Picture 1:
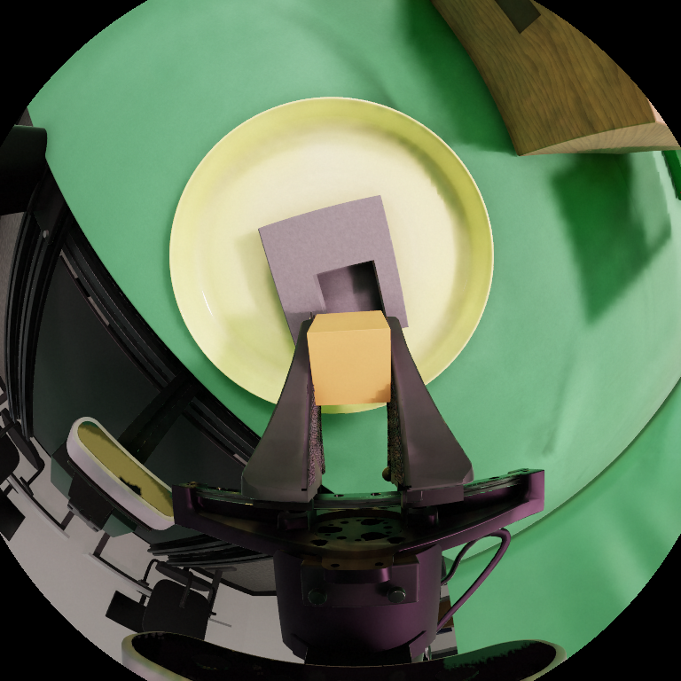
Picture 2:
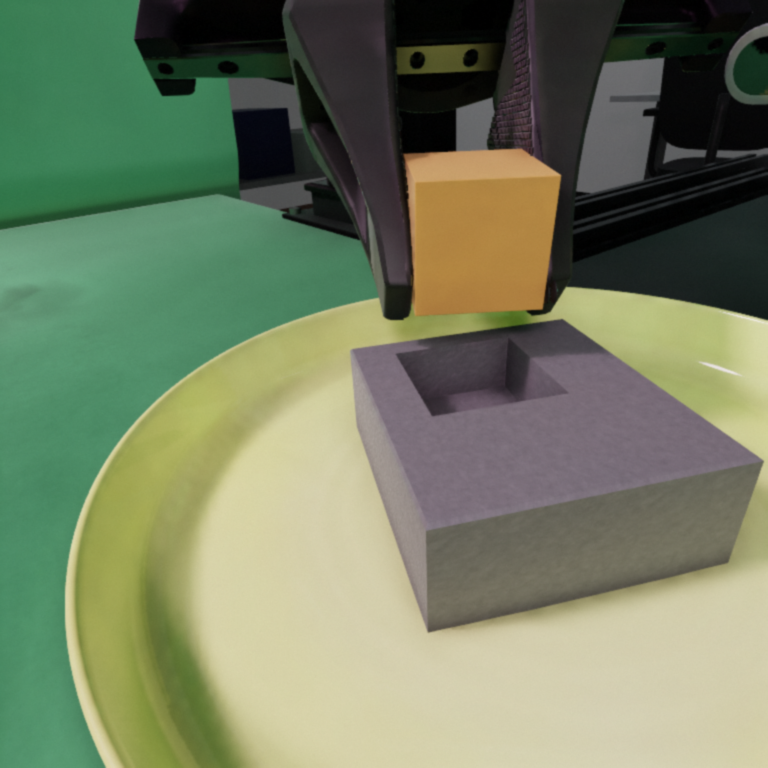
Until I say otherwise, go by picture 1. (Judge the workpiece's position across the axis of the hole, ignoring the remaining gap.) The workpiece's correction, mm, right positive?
1.3 mm
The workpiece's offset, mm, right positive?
-1.3 mm
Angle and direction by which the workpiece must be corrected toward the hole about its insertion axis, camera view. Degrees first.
10° counterclockwise
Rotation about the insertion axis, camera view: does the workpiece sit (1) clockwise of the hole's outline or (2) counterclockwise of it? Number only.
1
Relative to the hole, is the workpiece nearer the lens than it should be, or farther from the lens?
Farther
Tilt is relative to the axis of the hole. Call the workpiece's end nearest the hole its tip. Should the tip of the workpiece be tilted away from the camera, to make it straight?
No
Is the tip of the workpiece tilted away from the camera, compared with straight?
Yes
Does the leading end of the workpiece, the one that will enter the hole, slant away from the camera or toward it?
away
